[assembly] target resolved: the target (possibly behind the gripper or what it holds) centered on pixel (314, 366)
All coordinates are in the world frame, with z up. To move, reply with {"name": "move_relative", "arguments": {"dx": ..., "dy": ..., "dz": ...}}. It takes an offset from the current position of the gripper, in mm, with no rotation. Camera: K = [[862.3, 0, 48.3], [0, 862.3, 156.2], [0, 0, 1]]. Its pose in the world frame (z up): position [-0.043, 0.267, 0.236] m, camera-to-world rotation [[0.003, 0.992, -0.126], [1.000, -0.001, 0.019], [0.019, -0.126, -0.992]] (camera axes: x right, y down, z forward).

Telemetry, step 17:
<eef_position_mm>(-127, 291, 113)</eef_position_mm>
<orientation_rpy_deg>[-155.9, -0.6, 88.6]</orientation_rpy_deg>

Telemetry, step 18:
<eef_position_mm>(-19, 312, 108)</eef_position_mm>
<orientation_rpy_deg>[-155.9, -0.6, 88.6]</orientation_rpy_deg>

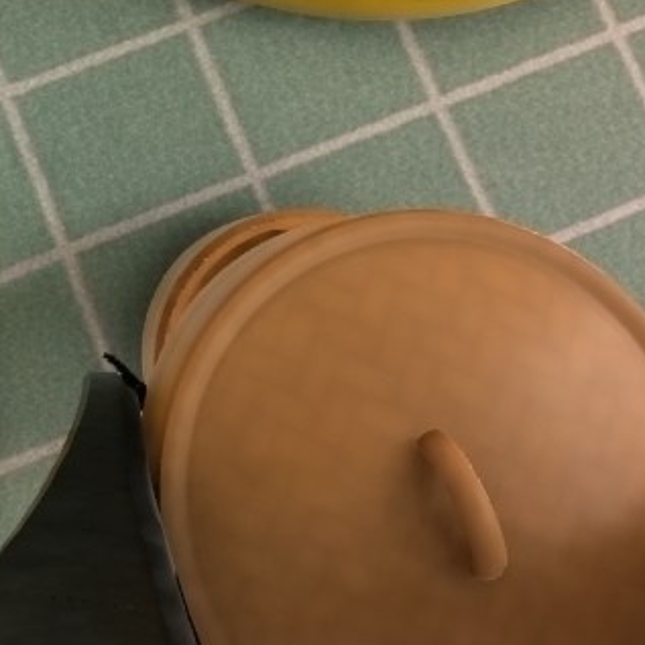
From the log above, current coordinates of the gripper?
(-19, 312, 108)
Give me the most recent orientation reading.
[-155.9, -0.6, 88.6]
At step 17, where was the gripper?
(-127, 291, 113)
